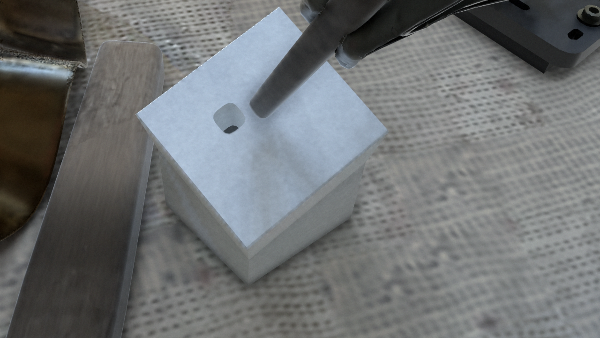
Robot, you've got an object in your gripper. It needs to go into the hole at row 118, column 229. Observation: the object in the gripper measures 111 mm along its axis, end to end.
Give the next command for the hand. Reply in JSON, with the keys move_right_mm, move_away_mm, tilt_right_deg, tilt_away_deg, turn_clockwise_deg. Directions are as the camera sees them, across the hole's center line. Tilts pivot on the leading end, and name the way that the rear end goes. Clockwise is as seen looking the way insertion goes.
{"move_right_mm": -10.0, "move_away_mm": -0.1, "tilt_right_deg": -11, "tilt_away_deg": 5, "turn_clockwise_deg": 0}

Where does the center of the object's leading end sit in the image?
(262, 106)

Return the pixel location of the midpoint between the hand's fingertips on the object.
(325, 33)

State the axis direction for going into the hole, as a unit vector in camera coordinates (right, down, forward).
[-0.07, 0.21, 0.98]

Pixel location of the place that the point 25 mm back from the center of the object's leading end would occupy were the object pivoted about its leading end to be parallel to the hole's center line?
(263, 75)

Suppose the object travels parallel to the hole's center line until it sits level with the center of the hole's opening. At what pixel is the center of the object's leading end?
(262, 115)

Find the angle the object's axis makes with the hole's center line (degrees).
12

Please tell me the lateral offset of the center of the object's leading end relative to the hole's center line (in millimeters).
10.0
